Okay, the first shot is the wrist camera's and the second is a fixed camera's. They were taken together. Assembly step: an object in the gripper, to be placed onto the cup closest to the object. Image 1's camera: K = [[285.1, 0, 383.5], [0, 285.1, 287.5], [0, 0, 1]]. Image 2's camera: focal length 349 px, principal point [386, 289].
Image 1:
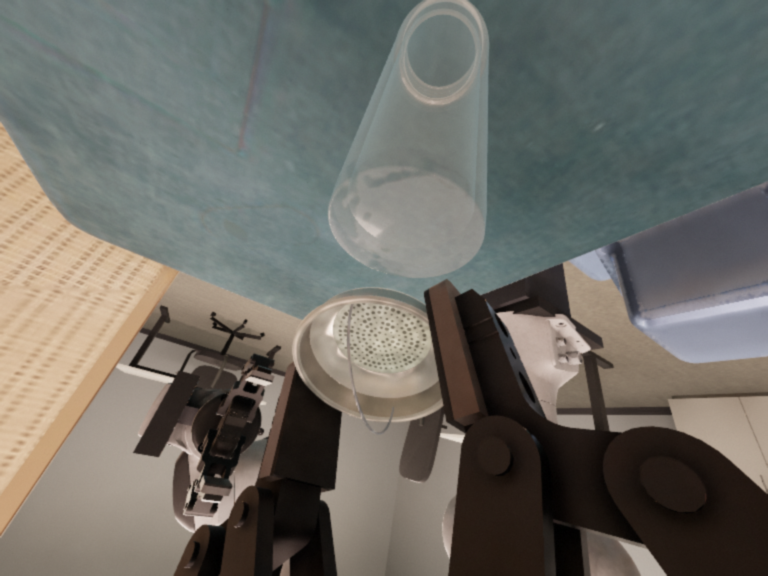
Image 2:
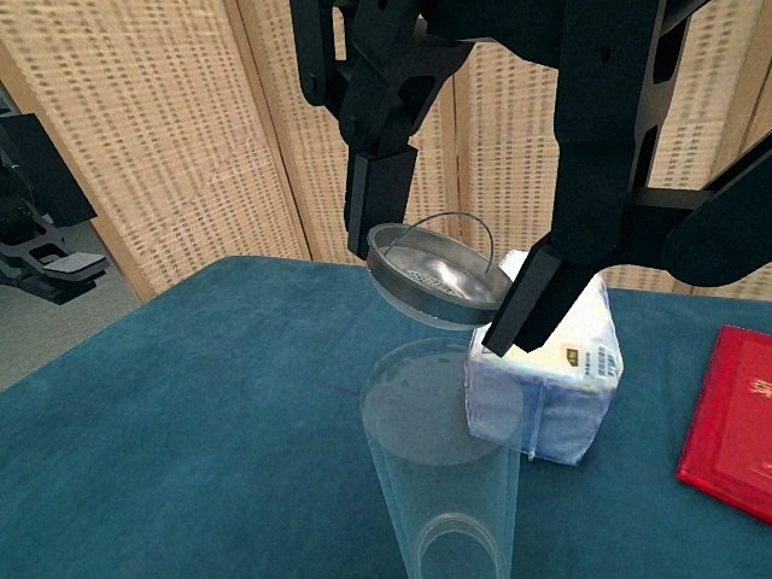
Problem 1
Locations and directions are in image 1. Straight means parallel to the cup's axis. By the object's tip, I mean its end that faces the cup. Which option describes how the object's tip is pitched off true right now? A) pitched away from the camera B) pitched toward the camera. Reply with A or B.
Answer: A
